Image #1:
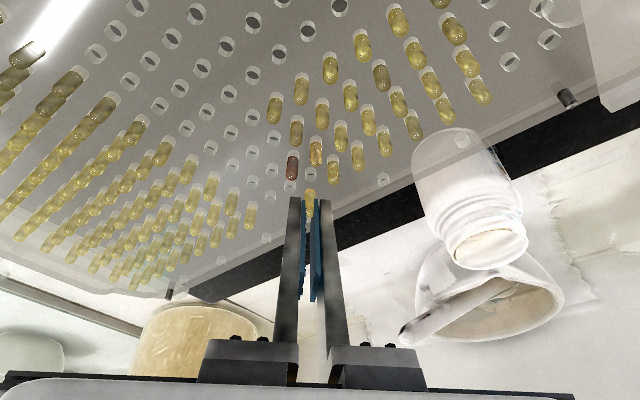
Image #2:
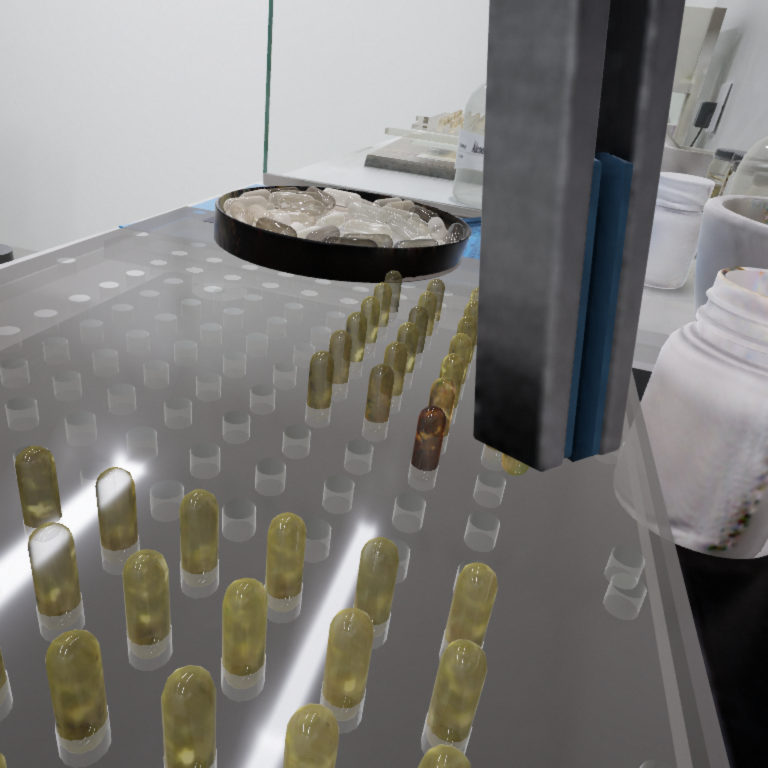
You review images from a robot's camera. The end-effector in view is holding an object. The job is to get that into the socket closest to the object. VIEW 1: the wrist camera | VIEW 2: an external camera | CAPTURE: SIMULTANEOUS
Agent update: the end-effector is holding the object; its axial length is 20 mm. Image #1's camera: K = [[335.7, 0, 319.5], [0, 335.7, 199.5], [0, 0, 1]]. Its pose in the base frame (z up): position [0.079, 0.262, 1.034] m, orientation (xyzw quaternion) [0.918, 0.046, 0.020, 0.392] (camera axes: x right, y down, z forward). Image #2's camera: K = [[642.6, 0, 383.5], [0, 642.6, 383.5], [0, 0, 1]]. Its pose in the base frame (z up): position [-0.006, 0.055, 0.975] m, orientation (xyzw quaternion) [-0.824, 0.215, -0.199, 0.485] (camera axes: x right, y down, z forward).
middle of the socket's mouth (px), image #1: (310, 177)
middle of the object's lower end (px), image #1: (310, 189)
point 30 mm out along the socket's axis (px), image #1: (309, 218)
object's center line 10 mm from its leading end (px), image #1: (309, 202)
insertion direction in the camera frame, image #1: [0.00, -0.72, 0.69]
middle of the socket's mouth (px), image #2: (491, 479)
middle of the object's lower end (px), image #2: (512, 473)
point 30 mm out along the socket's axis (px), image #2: (520, 357)
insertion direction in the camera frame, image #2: [-0.12, 0.89, 0.45]
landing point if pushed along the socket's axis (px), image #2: (508, 491)
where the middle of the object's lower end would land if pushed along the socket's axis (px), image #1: (310, 184)
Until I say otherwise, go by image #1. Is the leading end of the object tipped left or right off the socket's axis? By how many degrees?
0°
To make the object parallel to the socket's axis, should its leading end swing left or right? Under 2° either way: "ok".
ok
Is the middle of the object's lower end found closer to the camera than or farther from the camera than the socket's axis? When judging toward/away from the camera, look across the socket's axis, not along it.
farther
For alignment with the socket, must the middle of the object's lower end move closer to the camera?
yes
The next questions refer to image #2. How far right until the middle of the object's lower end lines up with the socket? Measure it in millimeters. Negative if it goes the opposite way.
-4.1
